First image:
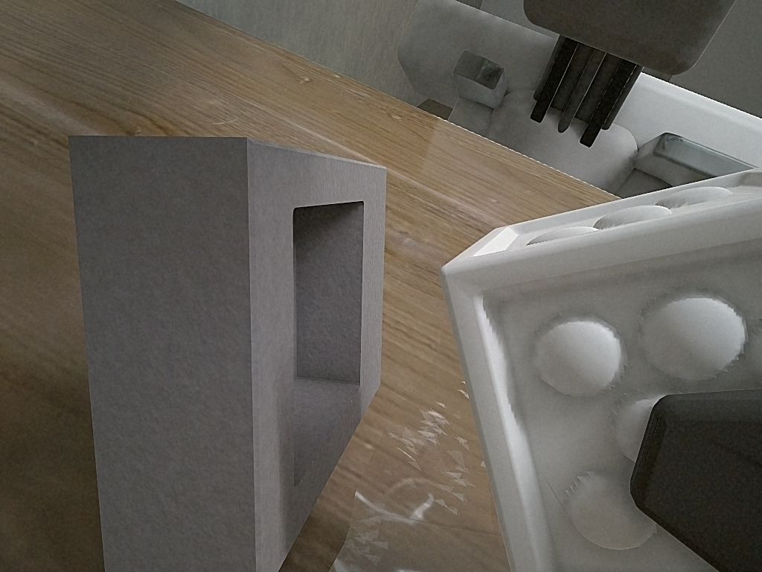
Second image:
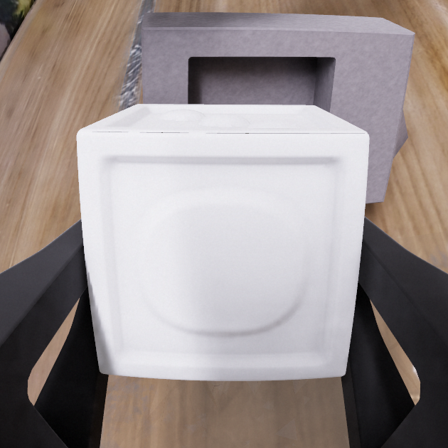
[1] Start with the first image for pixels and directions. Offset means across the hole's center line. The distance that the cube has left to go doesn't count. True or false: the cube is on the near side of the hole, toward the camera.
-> True

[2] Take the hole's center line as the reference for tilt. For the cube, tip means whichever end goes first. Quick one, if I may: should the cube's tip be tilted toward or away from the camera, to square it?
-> Toward

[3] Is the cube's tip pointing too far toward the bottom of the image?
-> Yes

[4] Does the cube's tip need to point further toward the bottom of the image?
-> No

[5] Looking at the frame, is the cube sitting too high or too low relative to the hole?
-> Too low

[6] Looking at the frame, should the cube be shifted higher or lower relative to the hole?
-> Higher
